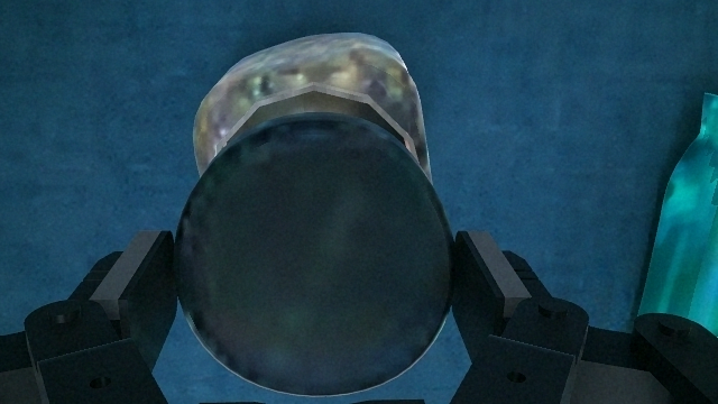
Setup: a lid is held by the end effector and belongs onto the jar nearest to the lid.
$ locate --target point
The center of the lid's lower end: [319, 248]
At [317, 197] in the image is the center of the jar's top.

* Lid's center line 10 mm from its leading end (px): [319, 263]
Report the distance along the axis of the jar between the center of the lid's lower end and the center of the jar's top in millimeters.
Unclear from nearly end-on: roughly 8 to 27 mm. A look from the side would settle it.
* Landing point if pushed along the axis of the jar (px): [319, 220]
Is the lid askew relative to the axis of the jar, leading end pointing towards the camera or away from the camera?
Towards
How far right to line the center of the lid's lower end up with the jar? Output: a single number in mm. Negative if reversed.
-0.5
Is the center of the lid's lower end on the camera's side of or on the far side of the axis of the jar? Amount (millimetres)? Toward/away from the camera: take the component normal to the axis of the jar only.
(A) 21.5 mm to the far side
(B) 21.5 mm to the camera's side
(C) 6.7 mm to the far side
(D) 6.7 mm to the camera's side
C
